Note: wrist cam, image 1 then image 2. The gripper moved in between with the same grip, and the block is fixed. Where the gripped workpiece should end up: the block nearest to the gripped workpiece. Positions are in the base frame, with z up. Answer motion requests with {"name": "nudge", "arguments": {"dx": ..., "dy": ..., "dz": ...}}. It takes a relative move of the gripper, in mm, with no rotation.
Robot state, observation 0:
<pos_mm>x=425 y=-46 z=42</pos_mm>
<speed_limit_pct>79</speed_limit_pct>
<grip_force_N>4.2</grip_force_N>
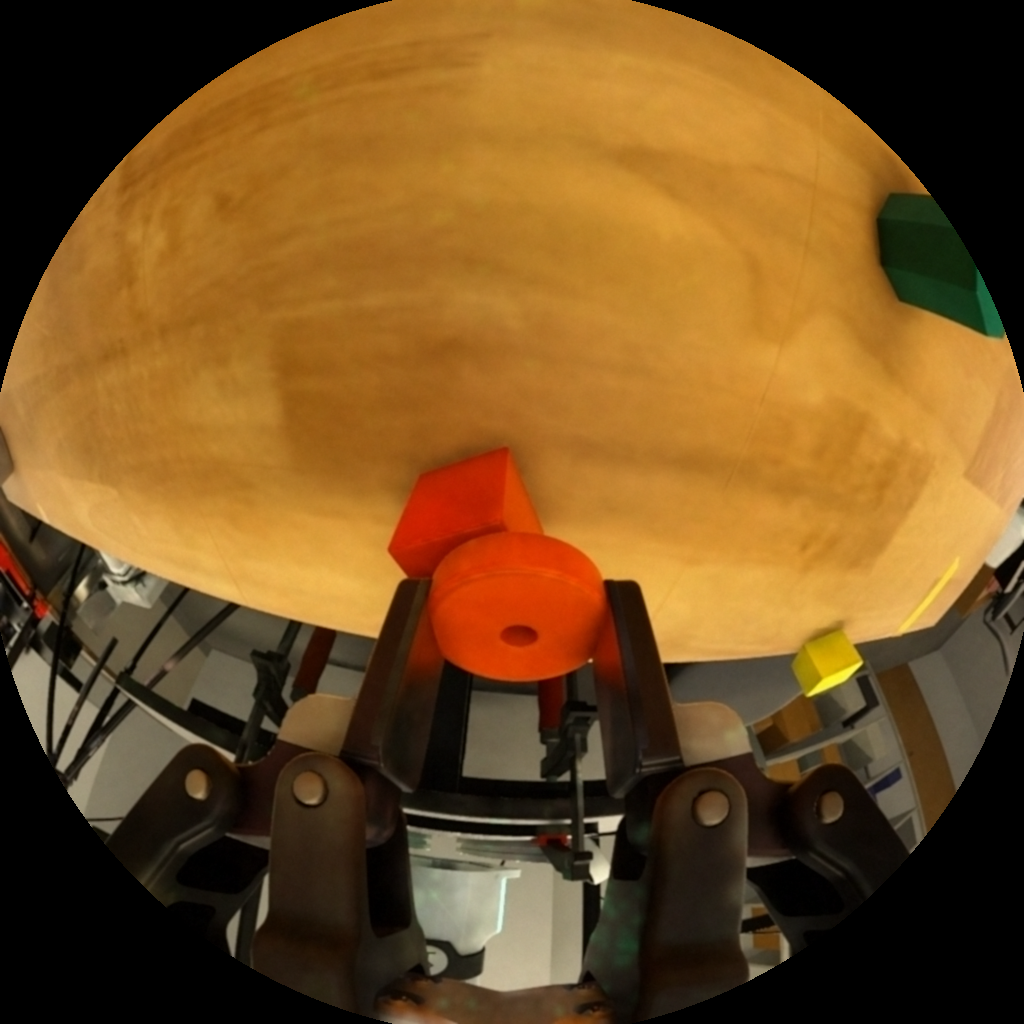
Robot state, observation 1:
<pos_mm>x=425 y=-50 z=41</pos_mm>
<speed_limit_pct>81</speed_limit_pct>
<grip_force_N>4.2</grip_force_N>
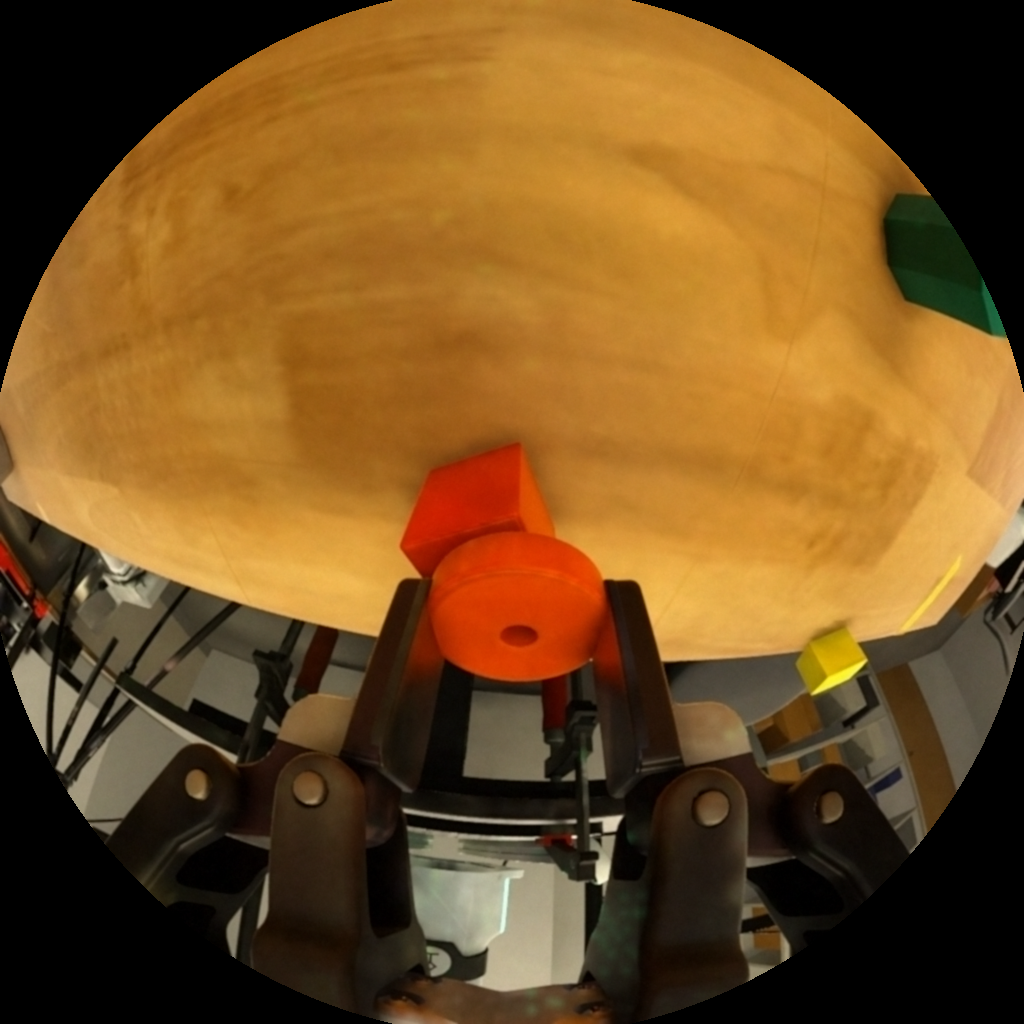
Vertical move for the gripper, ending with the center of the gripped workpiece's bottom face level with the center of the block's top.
{"name": "nudge", "arguments": {"dx": 0, "dy": 0, "dz": -6}}

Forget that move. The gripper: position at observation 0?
x=425 y=-46 z=42

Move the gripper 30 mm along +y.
{"name": "nudge", "arguments": {"dx": 0, "dy": 30, "dz": 0}}
